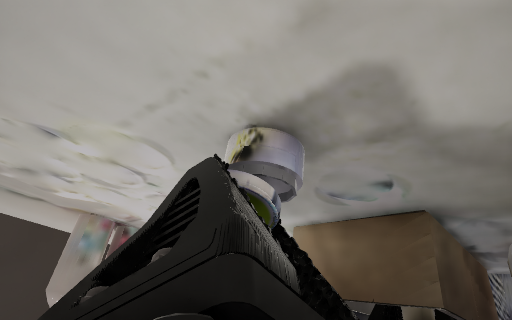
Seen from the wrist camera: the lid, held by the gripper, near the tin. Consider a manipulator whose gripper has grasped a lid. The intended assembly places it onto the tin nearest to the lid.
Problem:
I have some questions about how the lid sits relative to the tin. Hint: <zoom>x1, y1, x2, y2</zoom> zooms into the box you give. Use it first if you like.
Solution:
<zoom>90, 50, 330, 290</zoom>
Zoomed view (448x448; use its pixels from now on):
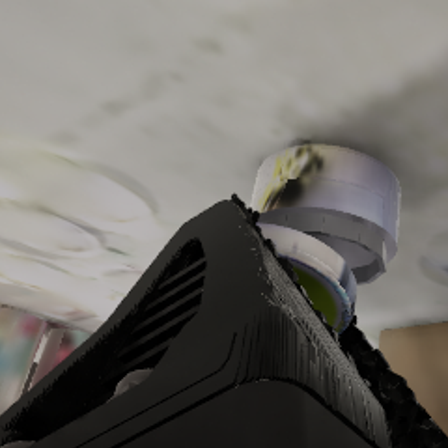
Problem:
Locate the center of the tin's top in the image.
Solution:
(318, 262)
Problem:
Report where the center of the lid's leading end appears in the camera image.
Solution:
(270, 281)
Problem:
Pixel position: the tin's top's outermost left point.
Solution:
(250, 251)
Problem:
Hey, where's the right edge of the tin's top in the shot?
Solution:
(385, 272)
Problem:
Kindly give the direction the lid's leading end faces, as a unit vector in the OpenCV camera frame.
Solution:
[0.15, -0.67, 0.72]
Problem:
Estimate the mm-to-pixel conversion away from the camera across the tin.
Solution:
1.5
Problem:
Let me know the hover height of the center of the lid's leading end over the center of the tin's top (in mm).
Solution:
9
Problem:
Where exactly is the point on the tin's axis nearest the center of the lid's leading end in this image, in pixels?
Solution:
(313, 295)
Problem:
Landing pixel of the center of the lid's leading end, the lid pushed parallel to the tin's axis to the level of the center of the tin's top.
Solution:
(276, 247)
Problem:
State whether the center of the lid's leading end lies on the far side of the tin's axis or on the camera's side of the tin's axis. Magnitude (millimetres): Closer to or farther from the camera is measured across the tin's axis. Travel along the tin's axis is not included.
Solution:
5 mm to the camera's side
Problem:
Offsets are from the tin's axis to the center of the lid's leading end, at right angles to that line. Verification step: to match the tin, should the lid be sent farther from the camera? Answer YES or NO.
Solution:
YES
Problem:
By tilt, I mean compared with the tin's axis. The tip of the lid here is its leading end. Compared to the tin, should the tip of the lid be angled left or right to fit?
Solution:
Left.
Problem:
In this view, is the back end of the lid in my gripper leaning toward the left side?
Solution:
Yes
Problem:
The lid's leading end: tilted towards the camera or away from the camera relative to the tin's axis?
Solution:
away
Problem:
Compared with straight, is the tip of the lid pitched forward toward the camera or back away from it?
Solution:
The tip is pitched back away from the camera.
